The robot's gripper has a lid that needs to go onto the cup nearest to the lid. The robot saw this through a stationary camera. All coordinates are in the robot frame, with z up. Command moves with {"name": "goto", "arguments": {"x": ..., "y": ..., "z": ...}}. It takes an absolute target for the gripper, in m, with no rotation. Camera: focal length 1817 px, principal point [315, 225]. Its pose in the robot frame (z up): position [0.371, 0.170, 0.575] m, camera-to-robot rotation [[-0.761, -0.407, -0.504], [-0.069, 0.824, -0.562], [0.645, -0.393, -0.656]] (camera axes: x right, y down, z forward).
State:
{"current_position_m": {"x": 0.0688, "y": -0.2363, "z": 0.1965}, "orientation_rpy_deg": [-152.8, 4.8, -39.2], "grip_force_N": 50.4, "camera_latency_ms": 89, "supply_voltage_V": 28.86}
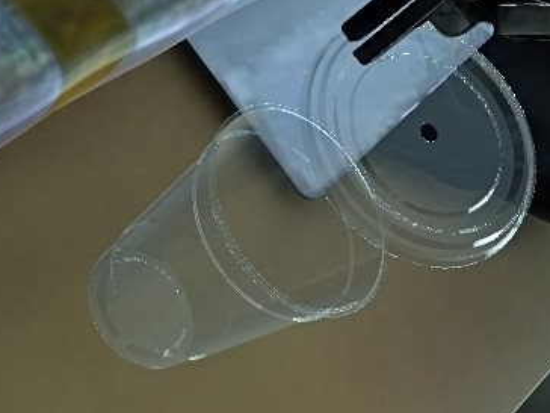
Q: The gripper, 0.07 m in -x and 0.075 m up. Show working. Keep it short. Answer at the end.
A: Now at {"x": 0.0688, "y": -0.2363, "z": 0.1965}
Move by {"x": -0.0700, "y": 0.0000, "z": 0.0750}
x: 0.0688 - 0.0700 = -0.0012
y: -0.2363 + 0.0000 = -0.2363
z: 0.1965 + 0.0750 = 0.2715
So: {"name": "goto", "arguments": {"x": -0.0012, "y": -0.2363, "z": 0.2715}}
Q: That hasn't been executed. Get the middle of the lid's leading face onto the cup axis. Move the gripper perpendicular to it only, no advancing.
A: {"name": "goto", "arguments": {"x": 0.0559, "y": -0.2539, "z": 0.1965}}
